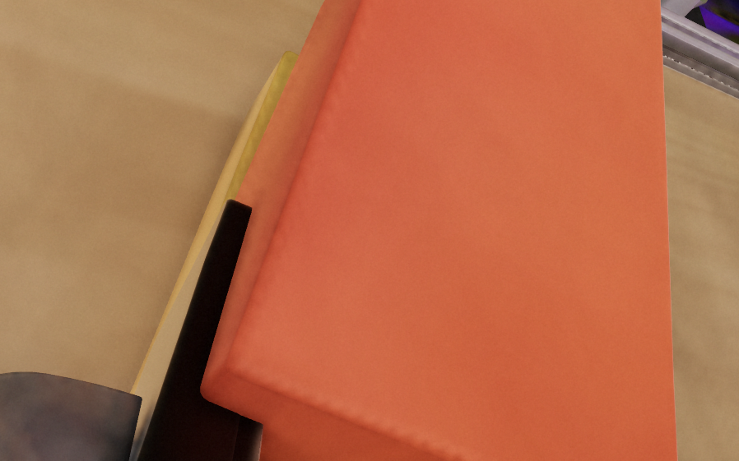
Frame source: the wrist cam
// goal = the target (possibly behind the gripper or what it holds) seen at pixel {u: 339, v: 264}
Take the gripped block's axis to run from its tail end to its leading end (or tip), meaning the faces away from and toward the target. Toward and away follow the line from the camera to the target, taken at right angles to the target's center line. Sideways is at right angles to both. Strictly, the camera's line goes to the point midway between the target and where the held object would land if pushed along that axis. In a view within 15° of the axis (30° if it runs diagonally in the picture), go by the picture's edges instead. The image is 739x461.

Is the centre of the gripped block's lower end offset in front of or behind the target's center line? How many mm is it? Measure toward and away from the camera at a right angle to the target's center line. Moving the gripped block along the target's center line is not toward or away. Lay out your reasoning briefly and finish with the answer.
Leading end at (364, 247), target at (339, 264)
Gap along the axis ≈ 10.2 mm
Pushed straight on, it lands at (332, 277)
Its miss has a component of 14.1 px toward the viewer
Scale that way ≈ 5.61 px/mm
Offset = 14.1 / 5.61 = 2.5 mm
=> In front, 2.5 mm

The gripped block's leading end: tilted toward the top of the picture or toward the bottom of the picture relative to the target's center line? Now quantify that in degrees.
Down, 1°

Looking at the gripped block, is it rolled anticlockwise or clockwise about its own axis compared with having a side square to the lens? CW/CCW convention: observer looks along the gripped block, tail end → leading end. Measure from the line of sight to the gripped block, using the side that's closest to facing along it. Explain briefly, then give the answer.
Across its leading end, its midline runs from (239, 186) to (478, 302)
Square to the camera, that would run from (267, 151) to (461, 343)
So it's rolled about 24° anticlockwise
=> Anticlockwise

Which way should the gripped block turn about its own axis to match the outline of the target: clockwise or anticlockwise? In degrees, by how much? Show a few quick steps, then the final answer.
Across its leading end, its midline runs from (239, 186) to (478, 302)
Matched to the target, that would run from (237, 190) to (478, 298)
So it's rolled about 2° clockwise
=> Anticlockwise, 2°

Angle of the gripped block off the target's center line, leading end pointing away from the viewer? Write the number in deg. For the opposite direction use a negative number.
0
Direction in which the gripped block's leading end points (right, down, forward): [-0.47, 0.49, 0.74]
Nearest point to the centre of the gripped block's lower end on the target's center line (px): (371, 233)
